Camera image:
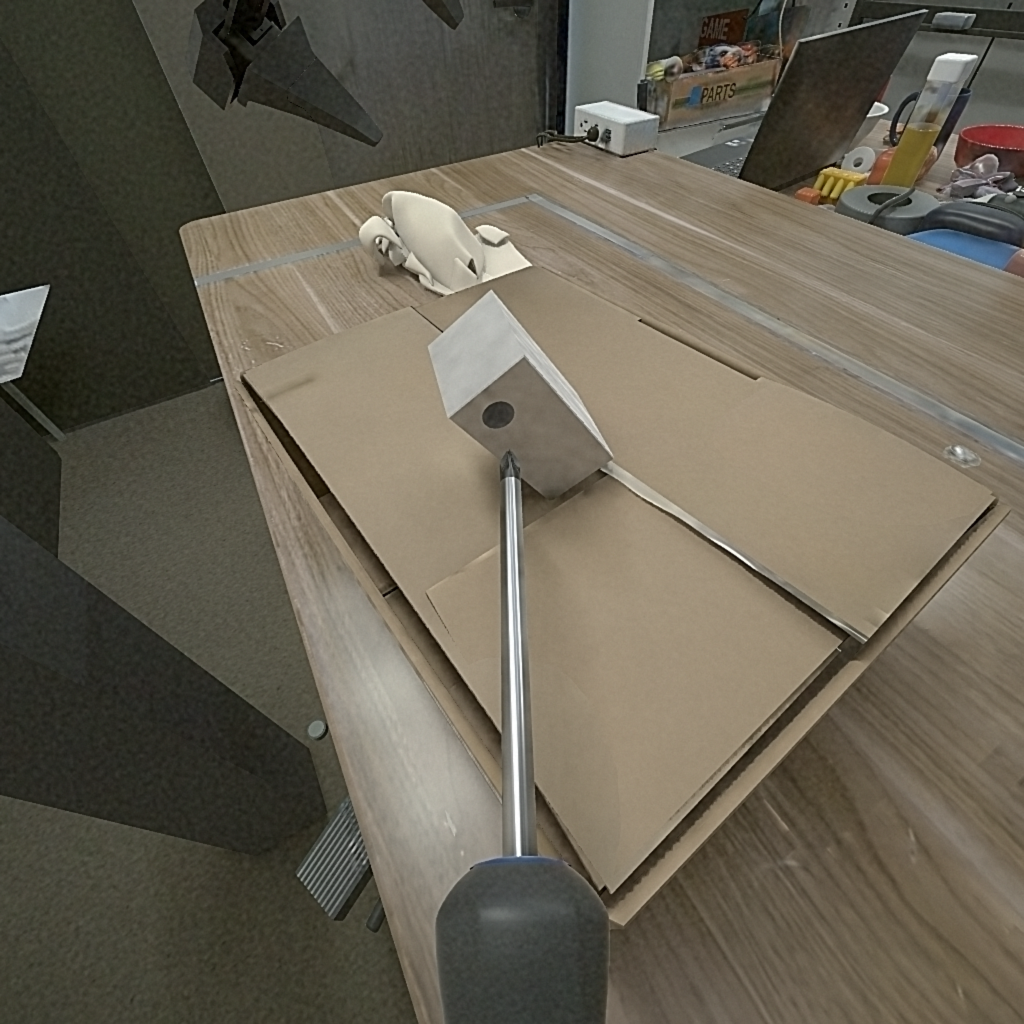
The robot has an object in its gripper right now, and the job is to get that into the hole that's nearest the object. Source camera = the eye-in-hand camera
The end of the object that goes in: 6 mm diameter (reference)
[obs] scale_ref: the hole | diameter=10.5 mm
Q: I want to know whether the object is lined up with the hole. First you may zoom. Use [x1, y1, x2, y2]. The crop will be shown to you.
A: [420, 370, 580, 530]
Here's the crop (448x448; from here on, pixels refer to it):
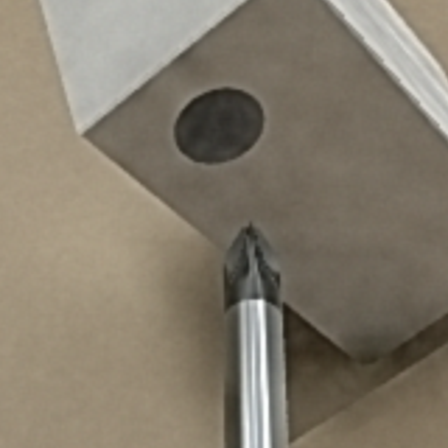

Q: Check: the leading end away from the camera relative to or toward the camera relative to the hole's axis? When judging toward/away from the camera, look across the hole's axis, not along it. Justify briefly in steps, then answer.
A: Leading end at x=250, y=228, hole at x=219, y=126
Gap along the axis ≈ 13.1 mm
Pushed straight in, it lands at x=221, y=153
Its miss has a component of 25.5 px away from the camera
Scale that way ≈ 6.81 px/mm
Offset = 25.5 / 6.81 = 3.7 mm
=> away

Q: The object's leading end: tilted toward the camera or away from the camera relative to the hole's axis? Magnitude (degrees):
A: away, 4 degrees

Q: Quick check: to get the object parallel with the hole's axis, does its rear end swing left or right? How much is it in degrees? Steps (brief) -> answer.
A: Leading end at x=250, y=228
20 mm back along its center line: x=253, y=363
If it were straight, that would be at x=300, y=360
The difference has a component of 44.8 px left
At about 10.08 px/mm, that's 44.8 / 10.08 = 4.4 mm
Its rear end leans asin(4.4 / 20) = 13° that way, so its leading end points right
=> right, 13 degrees

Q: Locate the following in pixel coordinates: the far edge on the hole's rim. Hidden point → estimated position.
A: x=232, y=160

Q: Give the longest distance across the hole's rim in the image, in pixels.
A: 93 px

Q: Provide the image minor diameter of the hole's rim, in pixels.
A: 72 px

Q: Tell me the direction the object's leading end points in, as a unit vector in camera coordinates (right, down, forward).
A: [-0.02, -0.75, 0.66]

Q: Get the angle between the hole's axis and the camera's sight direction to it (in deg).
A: 40 degrees

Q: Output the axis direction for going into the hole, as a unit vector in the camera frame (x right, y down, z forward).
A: [-0.25, -0.73, 0.63]
